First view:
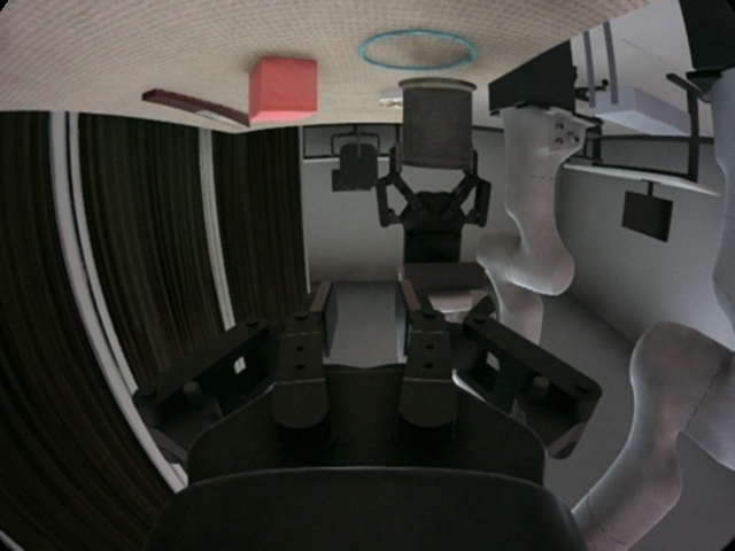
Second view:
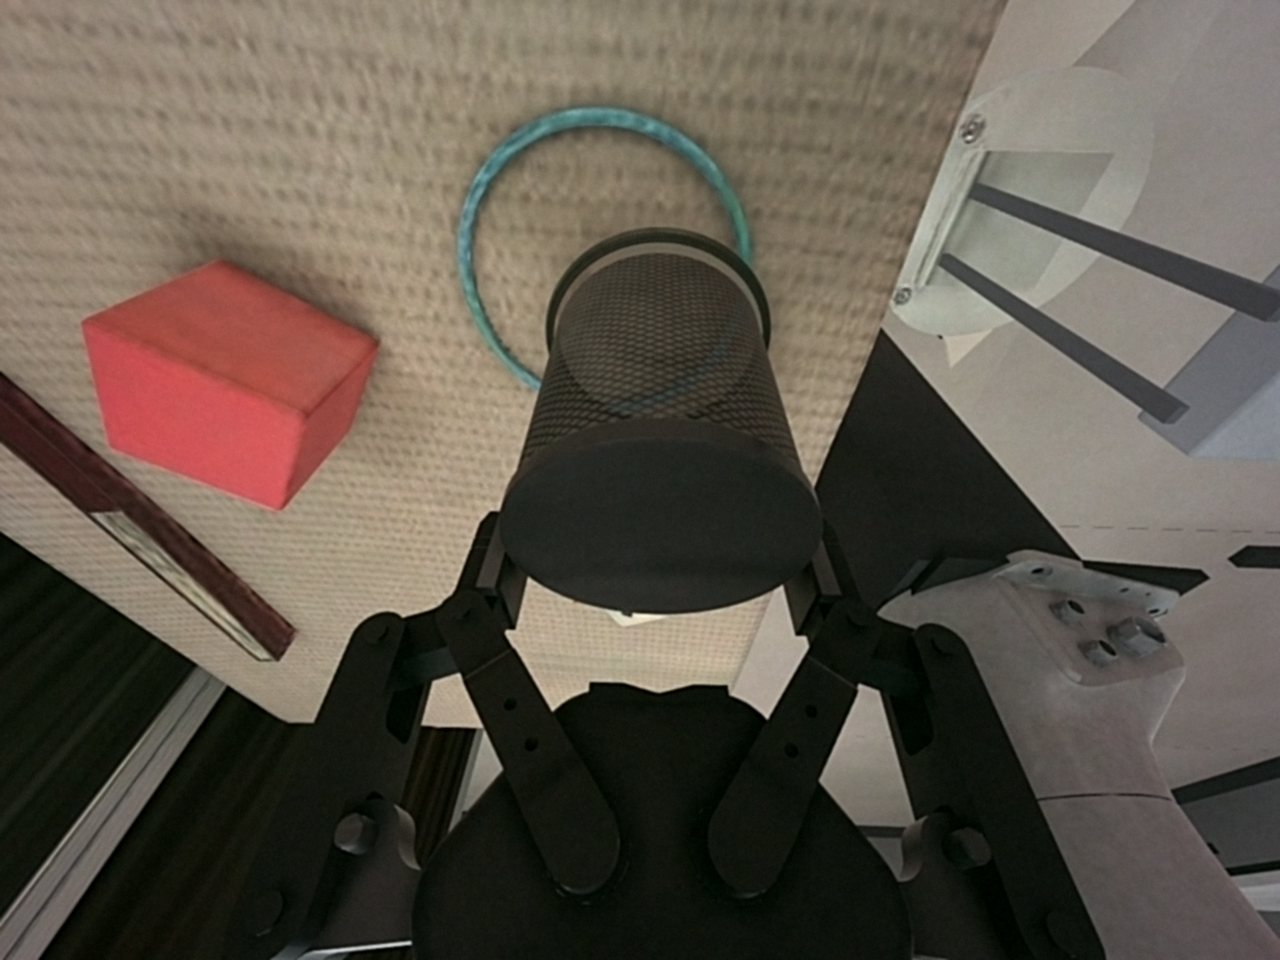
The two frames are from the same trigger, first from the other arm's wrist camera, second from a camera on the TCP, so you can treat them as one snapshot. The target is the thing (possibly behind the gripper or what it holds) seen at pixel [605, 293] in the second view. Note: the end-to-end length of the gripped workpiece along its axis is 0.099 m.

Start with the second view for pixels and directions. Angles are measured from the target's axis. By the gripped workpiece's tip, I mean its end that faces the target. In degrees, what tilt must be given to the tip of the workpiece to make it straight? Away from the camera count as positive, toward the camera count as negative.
+7°
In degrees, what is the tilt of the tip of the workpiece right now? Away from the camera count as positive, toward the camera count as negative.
-7°
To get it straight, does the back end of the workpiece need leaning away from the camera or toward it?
Toward the camera
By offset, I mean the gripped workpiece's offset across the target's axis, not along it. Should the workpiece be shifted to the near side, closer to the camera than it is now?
Yes
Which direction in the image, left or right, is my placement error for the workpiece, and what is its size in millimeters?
Right, 24.5 mm
